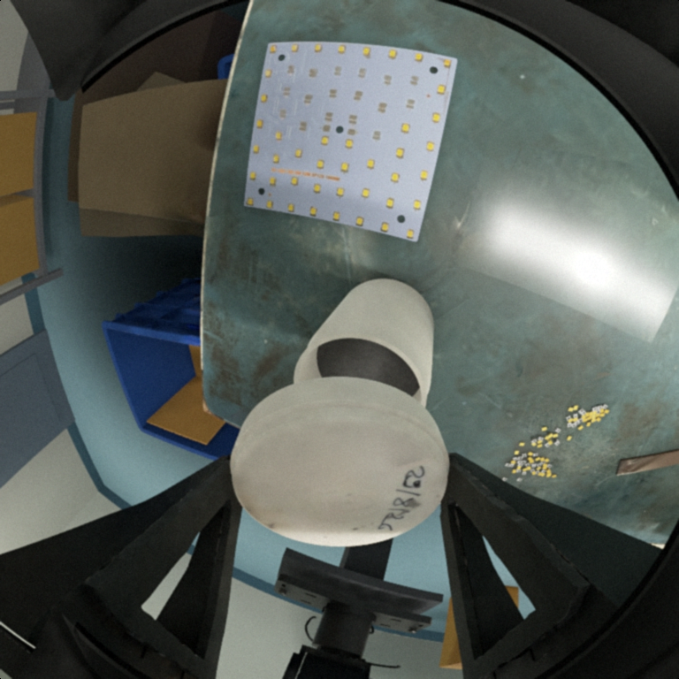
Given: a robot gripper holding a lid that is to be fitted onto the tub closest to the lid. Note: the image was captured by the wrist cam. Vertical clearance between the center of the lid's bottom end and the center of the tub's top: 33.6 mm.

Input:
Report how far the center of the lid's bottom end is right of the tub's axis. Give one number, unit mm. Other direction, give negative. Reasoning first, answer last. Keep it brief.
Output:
Leading end at (339, 459), tub at (357, 395)
Gap along the axis ≈ 33.6 mm
Pushed straight on, it lands at (364, 396)
Its miss has a component of 6.7 px right
Scale that way ≈ 2.59 px/mm
Offset = 6.7 / 2.59 = 2.6 mm
So: 2.6
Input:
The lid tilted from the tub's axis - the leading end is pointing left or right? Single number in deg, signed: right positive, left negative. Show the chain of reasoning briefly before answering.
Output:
Leading end at (339, 459)
10 mm back along its center line: (339, 484)
If it were straight, that would be at (330, 483)
The difference has a component of 9.2 px right
At about 3.49 px/mm, that's 9.2 / 3.49 = 2.6 mm
Its tail end leans asin(2.6 / 10) = 15° that way, so its leading end points left
So: -15
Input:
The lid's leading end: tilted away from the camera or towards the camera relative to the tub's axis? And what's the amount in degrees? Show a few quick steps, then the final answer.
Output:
Leading end at (339, 459)
10 mm back along its center line: (339, 484)
If it were straight, that would be at (330, 483)
The difference has a component of 1.5 px towards the camera
At about 1.99 px/mm, that's 1.5 / 1.99 = 0.8 mm
Its tail end leans asin(0.8 / 10) = 5° that way, so its leading end points away from the camera
So: Away, 5°
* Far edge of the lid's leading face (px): (318, 511)
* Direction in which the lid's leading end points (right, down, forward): [0.01, -0.46, 0.89]
